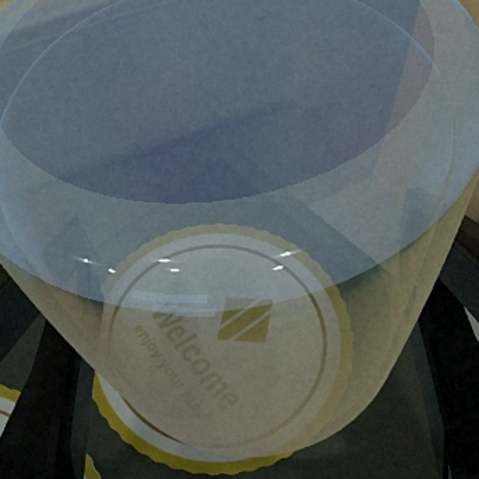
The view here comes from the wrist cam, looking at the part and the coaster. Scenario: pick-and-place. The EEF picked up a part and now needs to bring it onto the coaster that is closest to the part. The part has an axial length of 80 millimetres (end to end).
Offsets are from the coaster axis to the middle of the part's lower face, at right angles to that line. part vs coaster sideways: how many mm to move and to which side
10.7 mm, left
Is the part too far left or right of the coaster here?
right
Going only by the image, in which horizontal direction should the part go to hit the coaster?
Leftward
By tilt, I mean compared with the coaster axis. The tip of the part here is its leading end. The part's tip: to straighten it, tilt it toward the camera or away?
Away, by 5°.
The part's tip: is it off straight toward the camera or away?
Toward, by 5°.
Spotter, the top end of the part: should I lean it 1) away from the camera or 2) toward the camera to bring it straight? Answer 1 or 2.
2
